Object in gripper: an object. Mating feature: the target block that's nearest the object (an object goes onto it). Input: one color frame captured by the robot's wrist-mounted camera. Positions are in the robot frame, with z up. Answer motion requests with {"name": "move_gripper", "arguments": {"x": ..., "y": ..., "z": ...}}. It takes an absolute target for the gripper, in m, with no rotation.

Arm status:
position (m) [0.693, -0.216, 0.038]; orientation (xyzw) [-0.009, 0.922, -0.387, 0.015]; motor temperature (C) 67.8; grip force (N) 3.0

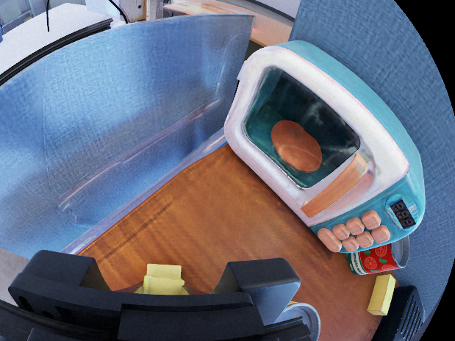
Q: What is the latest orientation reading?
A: [-0.009, 0.922, -0.387, 0.015]
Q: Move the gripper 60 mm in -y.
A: {"name": "move_gripper", "arguments": {"x": 0.693, "y": -0.276, "z": 0.038}}
